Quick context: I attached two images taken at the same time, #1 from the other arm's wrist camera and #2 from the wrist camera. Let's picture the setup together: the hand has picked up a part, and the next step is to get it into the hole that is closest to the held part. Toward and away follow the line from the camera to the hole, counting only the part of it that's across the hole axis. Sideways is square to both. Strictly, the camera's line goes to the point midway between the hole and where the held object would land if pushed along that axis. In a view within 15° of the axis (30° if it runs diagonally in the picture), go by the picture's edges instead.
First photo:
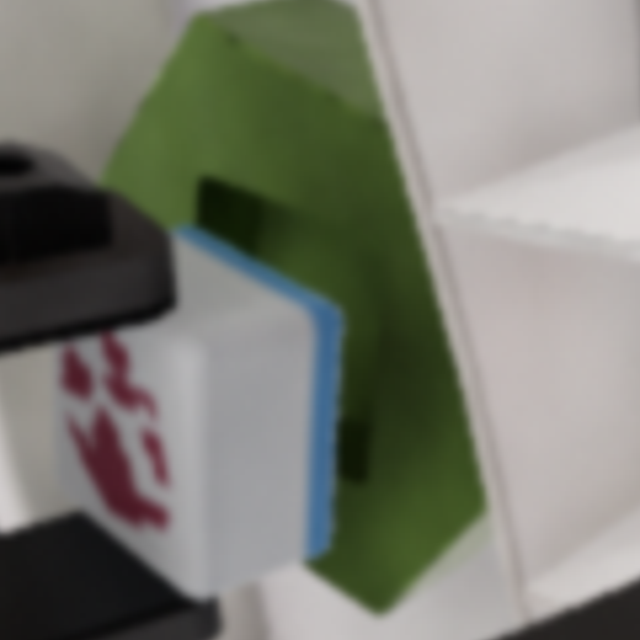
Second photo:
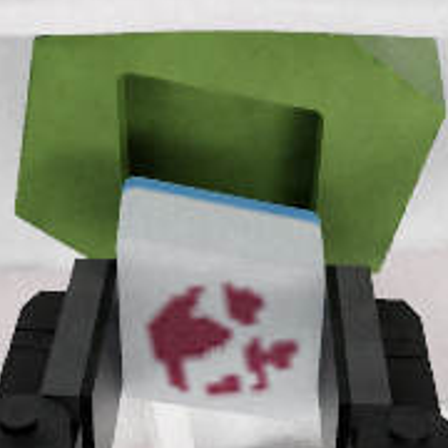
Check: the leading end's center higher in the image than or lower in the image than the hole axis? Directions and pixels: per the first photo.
Lower

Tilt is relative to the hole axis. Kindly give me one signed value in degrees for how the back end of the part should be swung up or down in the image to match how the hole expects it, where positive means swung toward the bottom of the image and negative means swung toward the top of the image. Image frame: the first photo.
+6°

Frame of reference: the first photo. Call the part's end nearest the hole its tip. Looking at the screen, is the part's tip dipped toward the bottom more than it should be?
Yes

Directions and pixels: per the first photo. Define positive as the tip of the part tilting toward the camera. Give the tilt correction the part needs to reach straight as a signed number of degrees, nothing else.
-7

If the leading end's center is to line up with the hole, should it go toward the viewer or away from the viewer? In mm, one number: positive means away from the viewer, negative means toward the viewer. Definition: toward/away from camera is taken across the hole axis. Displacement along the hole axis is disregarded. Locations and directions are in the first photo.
+8.8

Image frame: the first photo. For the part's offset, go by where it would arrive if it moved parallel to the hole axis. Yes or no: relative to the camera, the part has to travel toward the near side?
No
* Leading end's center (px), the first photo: (259, 382)
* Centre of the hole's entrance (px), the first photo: (275, 328)
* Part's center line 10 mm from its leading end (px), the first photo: (184, 406)
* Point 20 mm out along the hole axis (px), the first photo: (148, 383)
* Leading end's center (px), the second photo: (221, 265)
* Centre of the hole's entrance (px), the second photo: (220, 168)
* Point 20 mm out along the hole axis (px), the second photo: (216, 257)
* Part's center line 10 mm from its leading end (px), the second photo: (221, 304)
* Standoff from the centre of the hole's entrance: 12.0 mm
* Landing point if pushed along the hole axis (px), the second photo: (223, 213)
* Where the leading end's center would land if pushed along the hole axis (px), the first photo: (335, 348)
